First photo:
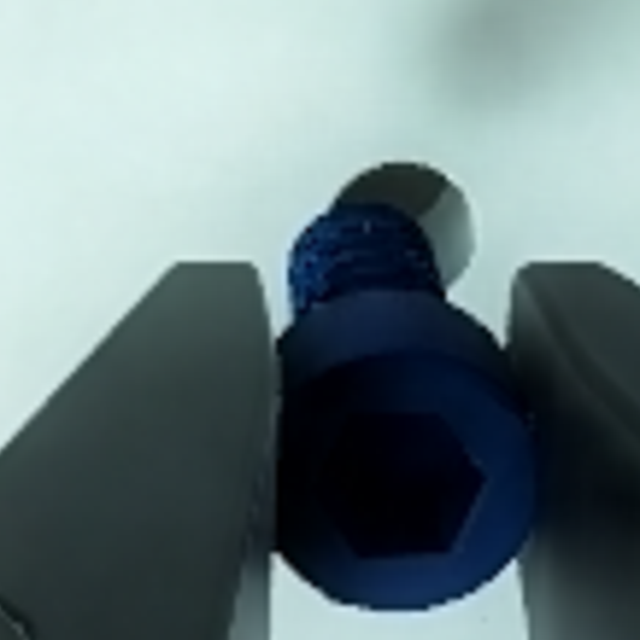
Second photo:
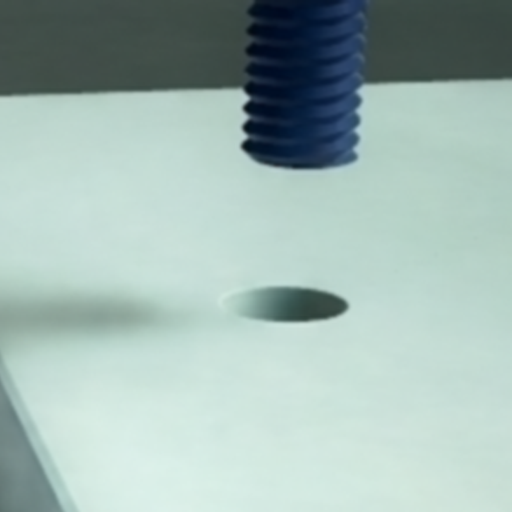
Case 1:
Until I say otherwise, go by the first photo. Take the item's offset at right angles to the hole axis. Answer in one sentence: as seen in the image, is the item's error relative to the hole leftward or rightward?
Its error is leftward.
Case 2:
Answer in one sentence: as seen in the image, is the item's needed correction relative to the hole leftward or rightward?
Its needed correction is rightward.
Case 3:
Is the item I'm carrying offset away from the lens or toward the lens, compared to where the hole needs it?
It's offset toward the lens.
